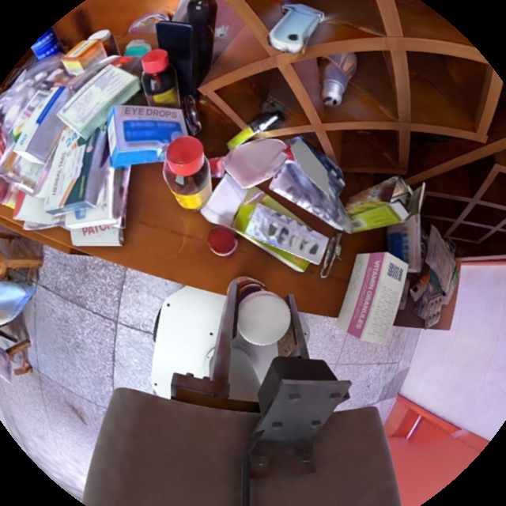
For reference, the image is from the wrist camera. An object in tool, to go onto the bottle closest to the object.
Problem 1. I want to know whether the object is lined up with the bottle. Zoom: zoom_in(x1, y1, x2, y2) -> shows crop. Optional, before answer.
zoom_in(200, 270, 300, 370)
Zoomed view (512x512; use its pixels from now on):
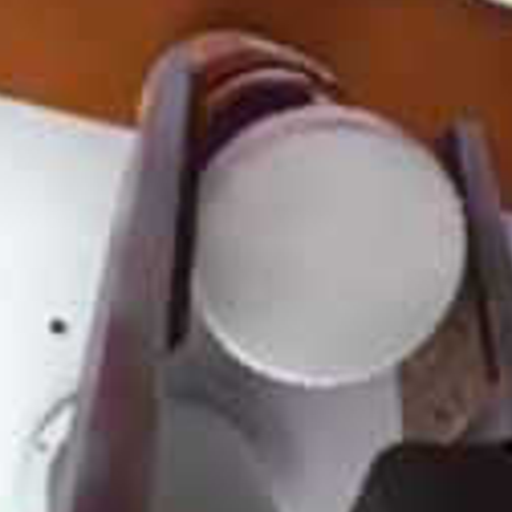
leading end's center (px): (317, 236)
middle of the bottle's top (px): (279, 168)
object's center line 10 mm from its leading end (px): (333, 257)
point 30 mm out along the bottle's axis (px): (322, 209)
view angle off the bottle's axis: 16 deg
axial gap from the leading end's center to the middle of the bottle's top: 30.5 mm
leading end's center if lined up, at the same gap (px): (323, 210)
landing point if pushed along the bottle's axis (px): (274, 190)
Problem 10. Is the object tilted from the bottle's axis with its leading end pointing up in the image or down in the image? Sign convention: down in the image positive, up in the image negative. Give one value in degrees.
-2
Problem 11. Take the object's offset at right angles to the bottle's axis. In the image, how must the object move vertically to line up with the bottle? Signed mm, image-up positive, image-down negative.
+3.6 mm
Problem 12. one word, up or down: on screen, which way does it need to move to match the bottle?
up
